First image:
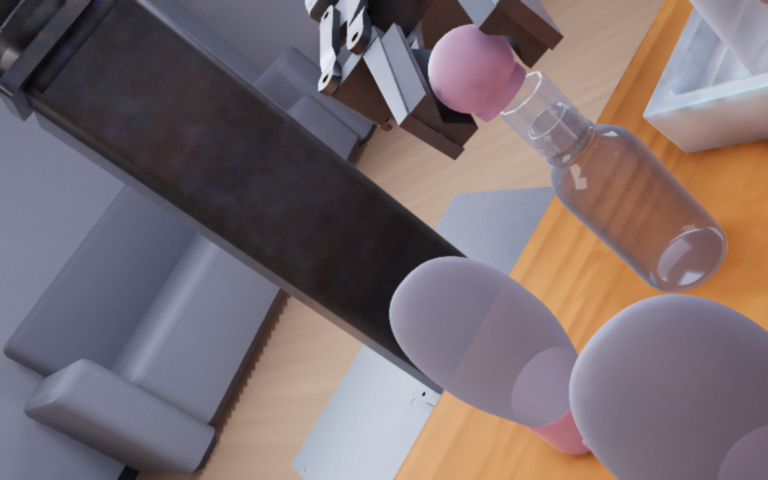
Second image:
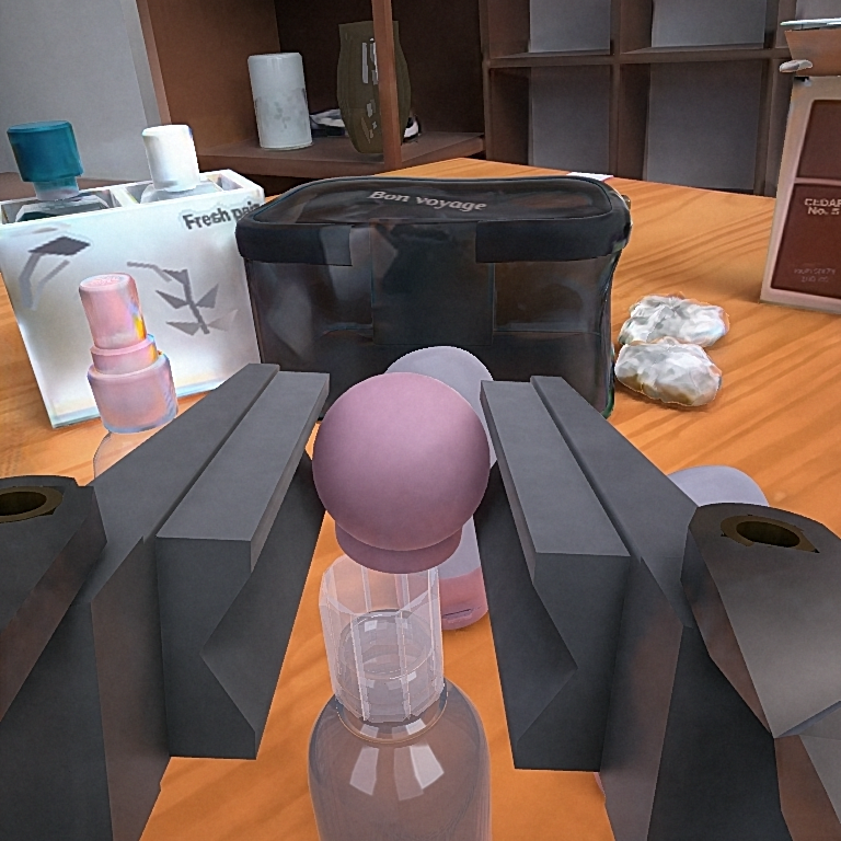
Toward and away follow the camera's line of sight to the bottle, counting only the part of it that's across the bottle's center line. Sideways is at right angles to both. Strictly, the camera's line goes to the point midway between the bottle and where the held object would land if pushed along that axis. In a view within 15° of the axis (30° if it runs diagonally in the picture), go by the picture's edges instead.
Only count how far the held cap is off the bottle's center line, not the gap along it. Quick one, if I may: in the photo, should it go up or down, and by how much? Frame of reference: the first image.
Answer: Up, 4 mm

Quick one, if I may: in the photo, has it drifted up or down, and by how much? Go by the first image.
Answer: Down, 4 mm

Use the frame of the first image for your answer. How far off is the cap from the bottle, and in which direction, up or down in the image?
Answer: 4 mm down

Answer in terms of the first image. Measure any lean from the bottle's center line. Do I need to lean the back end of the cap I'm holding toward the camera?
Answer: Yes.

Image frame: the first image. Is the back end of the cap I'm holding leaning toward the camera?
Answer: No.

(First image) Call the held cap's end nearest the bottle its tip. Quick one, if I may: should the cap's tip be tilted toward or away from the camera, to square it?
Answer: Away

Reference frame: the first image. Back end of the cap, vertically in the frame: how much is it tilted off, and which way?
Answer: 6°, down

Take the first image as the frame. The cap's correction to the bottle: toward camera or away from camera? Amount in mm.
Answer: Away from camera, 5 mm.
